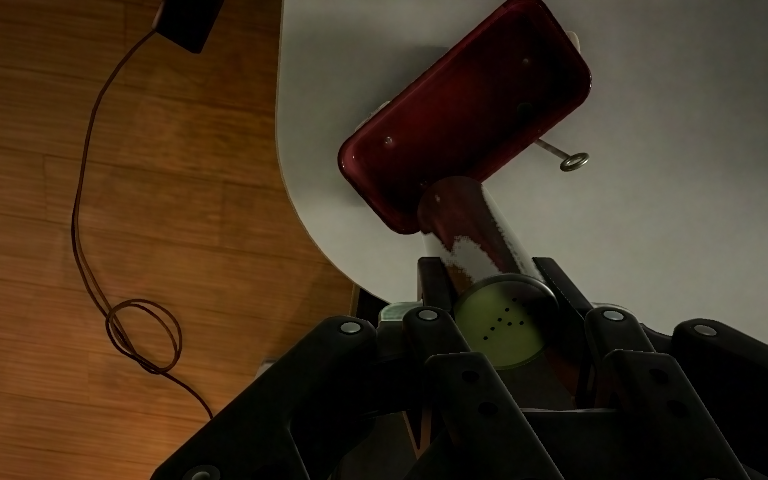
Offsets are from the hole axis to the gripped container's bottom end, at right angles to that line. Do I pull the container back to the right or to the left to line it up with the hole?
right

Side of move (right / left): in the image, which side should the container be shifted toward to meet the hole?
Right

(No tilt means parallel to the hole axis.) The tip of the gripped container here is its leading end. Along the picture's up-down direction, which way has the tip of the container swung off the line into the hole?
Upward

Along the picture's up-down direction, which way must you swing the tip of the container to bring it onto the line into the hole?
Downward

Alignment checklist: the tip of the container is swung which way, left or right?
left

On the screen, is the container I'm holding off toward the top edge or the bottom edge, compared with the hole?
bottom
